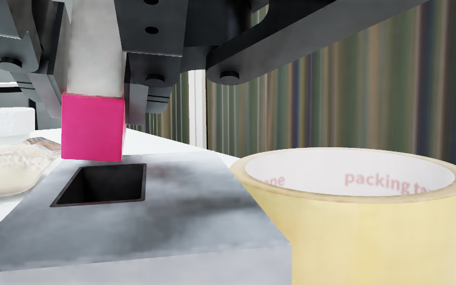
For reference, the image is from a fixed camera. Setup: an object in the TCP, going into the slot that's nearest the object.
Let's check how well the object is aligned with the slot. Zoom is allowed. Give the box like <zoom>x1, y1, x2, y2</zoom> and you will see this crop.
<zoom>0, 0, 280, 280</zoom>
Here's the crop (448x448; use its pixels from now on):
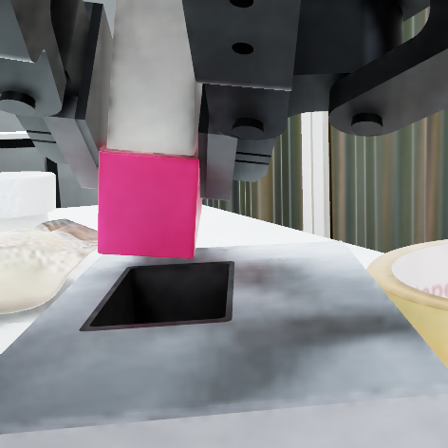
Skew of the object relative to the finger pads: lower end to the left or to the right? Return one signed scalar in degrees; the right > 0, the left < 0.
1
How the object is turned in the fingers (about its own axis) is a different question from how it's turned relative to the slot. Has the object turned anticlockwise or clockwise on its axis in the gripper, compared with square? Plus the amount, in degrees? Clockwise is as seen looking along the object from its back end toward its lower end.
anticlockwise, 1°
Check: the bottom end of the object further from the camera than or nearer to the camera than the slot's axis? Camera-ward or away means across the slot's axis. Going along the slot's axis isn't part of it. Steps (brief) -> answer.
Lower end at (156, 229), slot at (171, 289)
Gap along the axis ≈ 6.9 mm
Pushed straight in, it lands at (158, 260)
Its miss has a component of 29.4 px further from the camera
Scale that way ≈ 1.11 px/mm
Offset = 29.4 / 1.11 = 26.5 mm
So: further
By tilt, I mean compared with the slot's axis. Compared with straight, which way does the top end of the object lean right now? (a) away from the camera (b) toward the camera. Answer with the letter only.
b
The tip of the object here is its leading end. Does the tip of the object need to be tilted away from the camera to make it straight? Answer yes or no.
no
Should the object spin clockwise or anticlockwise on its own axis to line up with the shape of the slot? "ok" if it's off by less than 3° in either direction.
ok
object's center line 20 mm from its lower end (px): (159, 135)
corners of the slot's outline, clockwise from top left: (131, 268), (229, 263), (225, 318), (87, 327)
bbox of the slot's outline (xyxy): [87, 263, 229, 327]
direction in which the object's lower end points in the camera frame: [-0.12, 0.96, 0.26]
